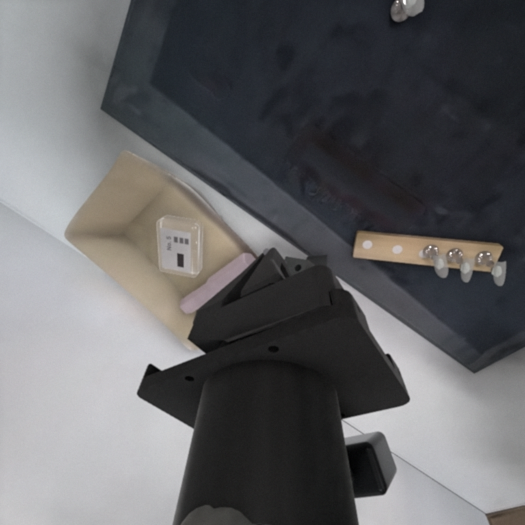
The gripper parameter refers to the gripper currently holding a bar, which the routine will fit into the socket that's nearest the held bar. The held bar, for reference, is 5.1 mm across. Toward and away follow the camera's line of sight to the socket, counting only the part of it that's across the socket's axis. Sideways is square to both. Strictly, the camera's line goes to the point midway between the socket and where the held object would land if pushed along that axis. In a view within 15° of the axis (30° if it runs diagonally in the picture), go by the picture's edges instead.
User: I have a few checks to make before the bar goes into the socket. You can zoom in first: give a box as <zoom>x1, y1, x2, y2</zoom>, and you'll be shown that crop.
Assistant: <zoom>230, 220, 330, 320</zoom>
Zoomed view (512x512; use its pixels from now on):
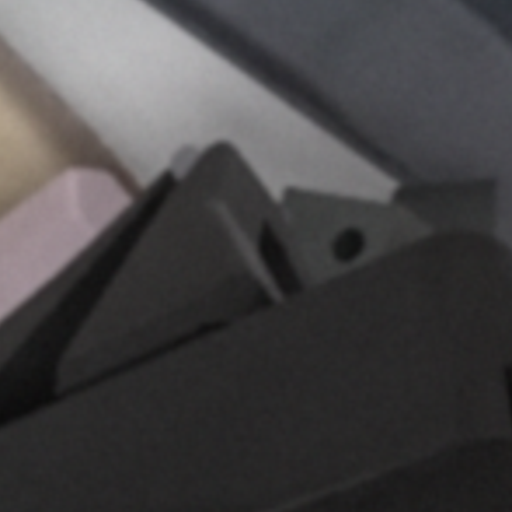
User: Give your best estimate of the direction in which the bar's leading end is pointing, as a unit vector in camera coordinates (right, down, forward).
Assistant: [0.51, 0.31, 0.80]
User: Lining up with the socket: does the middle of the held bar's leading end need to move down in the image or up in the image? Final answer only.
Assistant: up
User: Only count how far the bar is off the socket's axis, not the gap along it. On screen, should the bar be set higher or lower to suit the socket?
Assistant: higher
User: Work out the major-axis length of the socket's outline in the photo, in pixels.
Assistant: 39
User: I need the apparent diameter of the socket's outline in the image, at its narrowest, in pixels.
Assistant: 31
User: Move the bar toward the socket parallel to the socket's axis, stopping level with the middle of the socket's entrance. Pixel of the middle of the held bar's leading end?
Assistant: (311, 248)
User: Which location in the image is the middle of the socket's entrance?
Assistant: (348, 245)
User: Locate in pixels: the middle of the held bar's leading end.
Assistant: (275, 223)
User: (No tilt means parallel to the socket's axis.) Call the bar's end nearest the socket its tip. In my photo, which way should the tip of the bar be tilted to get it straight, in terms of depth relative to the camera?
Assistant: Toward the camera
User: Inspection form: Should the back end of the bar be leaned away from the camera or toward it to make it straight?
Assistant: The back end should be leaned 7.4° away from the camera.
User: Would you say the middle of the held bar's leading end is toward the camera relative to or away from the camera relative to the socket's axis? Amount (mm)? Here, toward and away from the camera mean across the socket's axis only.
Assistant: 5 mm away
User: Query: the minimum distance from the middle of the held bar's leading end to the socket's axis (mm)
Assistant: 7
